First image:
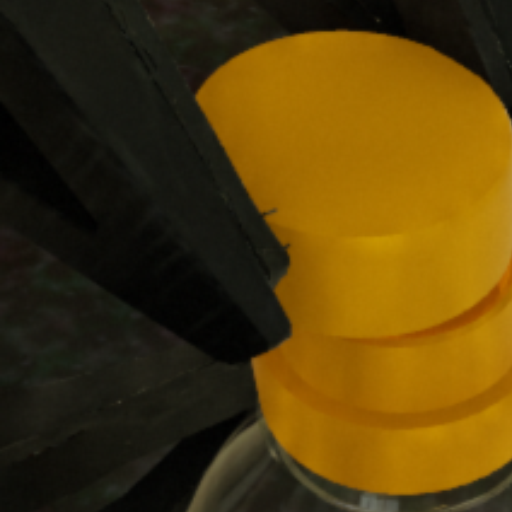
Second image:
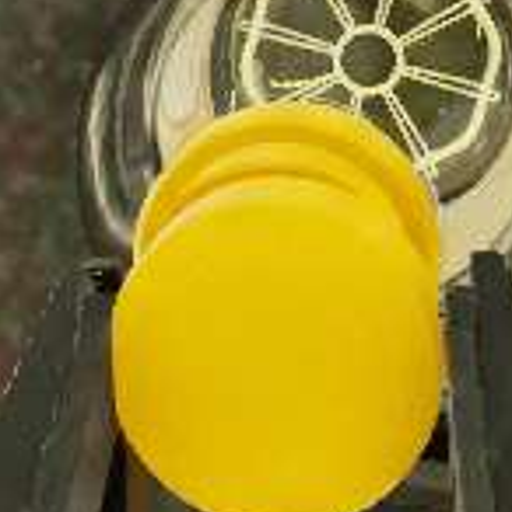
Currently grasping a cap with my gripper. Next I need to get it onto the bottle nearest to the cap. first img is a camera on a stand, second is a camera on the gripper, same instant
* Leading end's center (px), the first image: (364, 226)
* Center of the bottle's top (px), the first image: (398, 250)
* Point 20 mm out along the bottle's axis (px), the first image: (385, 83)
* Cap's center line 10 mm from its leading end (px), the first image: (356, 148)
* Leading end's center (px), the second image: (283, 331)
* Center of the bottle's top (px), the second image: (272, 291)
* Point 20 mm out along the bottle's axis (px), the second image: (248, 351)
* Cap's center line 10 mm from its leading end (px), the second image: (272, 360)
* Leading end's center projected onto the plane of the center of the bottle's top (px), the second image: (284, 326)
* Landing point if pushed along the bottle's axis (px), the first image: (366, 239)

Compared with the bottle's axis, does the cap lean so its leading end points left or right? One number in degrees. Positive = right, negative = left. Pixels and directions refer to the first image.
-0.6

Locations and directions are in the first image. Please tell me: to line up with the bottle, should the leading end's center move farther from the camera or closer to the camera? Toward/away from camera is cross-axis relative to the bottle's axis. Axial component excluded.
Closer

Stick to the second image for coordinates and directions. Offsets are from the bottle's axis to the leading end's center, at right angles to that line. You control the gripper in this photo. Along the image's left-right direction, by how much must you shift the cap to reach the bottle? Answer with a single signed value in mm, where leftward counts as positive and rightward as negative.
+2 mm

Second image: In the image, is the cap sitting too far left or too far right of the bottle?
Right
